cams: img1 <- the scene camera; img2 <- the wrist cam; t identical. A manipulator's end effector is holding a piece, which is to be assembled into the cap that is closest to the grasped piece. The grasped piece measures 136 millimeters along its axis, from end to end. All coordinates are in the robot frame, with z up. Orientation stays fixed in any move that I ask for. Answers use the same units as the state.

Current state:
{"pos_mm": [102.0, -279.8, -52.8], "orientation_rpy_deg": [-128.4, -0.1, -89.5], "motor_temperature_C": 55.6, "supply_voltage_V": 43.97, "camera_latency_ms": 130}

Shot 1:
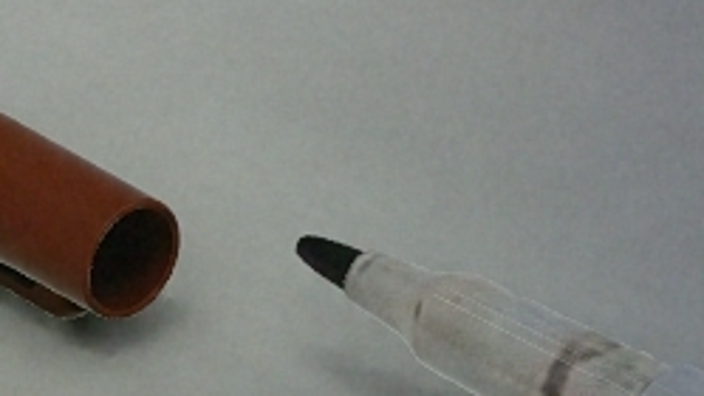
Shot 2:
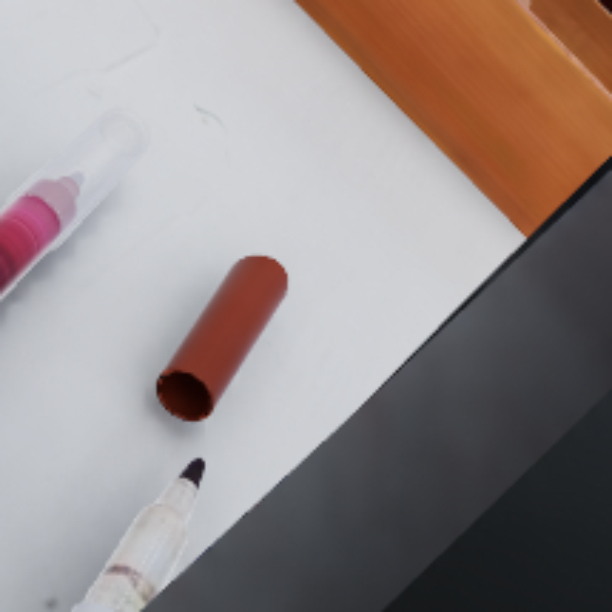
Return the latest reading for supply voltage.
43.97 V
